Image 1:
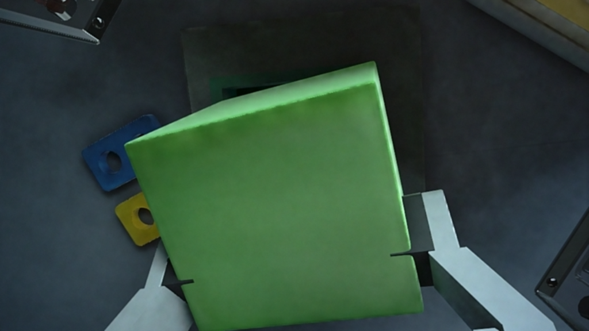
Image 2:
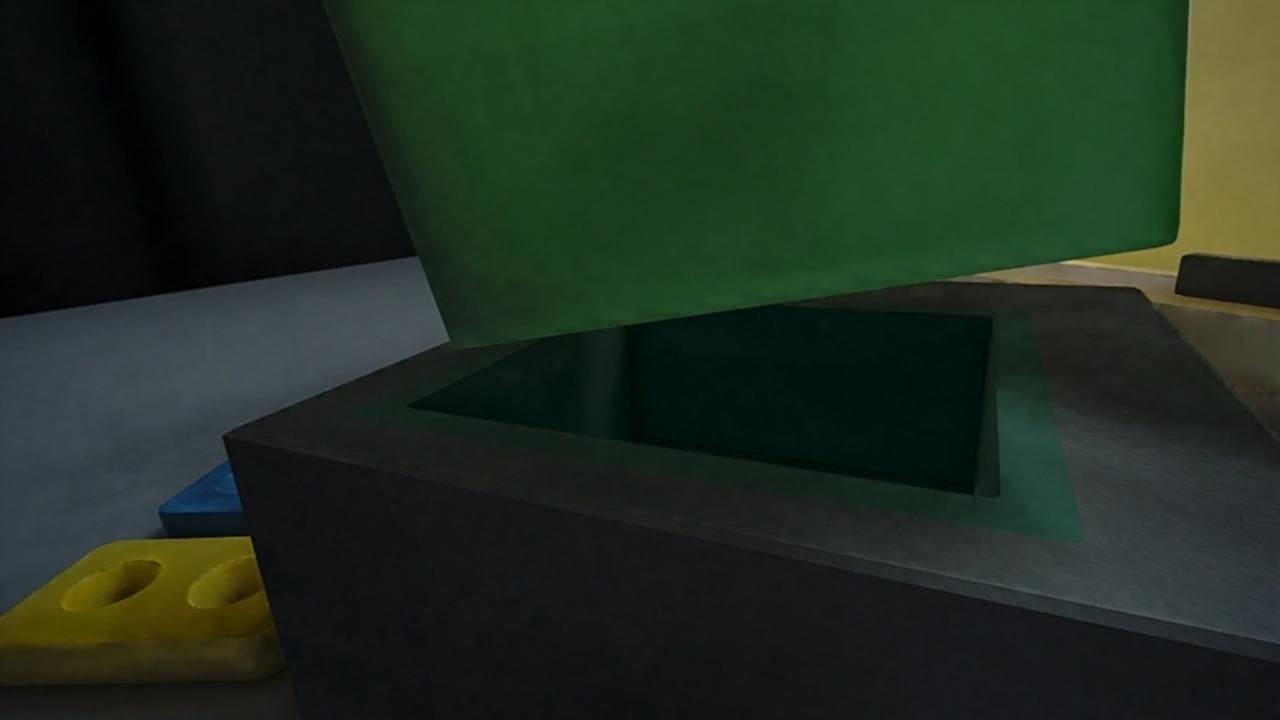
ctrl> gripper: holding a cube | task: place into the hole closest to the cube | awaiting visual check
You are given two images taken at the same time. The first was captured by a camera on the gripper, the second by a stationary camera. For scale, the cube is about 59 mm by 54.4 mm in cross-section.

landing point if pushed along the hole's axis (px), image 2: (778, 359)
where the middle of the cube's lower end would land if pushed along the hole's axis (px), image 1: (312, 146)
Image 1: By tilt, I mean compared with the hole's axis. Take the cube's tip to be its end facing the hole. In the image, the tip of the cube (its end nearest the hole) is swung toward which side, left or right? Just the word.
right
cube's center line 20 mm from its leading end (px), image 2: (747, 49)
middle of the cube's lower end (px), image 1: (312, 152)
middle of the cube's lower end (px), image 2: (778, 230)
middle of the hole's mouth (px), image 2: (733, 356)
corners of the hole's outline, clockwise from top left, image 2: (402, 407), (625, 298), (992, 315), (1001, 499)
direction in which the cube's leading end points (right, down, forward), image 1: [0.19, -0.32, 0.93]
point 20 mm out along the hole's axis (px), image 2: (730, 197)
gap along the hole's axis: 16.1 mm
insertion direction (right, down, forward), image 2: [0.06, 0.95, 0.31]
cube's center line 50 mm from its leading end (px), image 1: (282, 208)
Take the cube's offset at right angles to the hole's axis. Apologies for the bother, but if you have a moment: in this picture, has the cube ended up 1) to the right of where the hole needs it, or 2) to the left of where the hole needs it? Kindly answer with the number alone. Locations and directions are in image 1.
1
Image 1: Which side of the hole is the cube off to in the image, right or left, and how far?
Right, 5.8 mm
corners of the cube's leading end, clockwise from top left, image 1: (219, 101), (374, 59), (405, 204), (261, 227)
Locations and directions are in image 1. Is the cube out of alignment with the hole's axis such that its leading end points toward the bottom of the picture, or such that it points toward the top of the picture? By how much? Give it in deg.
up, 8.2 degrees
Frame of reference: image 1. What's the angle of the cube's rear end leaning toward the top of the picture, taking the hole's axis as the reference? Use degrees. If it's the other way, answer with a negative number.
-8.2
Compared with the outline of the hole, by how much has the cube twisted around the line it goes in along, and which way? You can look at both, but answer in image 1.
Anticlockwise, 9.4°.
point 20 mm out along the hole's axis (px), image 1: (296, 155)
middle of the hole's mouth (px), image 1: (299, 147)
